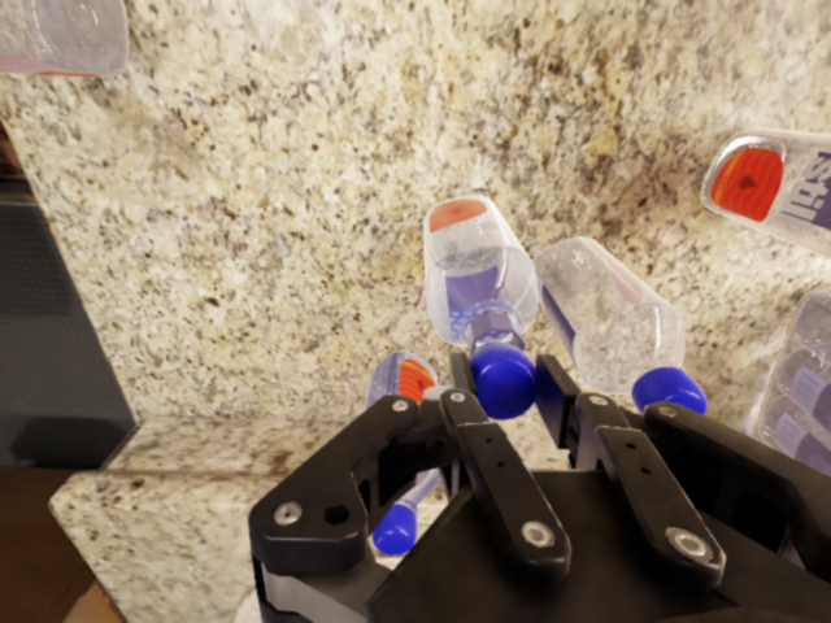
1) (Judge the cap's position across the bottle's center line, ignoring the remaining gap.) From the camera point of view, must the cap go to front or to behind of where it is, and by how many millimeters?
To front, 4.5 mm
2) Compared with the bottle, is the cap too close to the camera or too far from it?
Too far
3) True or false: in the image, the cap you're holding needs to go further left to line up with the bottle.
False
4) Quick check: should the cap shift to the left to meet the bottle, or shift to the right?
It should shift to the right.
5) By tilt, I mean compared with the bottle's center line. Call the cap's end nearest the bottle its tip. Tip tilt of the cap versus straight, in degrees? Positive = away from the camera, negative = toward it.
+20°
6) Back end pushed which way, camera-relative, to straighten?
Away from the camera.
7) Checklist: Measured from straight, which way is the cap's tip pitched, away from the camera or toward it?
The tip is pitched 20° away from the camera.
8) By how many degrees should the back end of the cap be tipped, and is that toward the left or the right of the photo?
5°, toward the left.
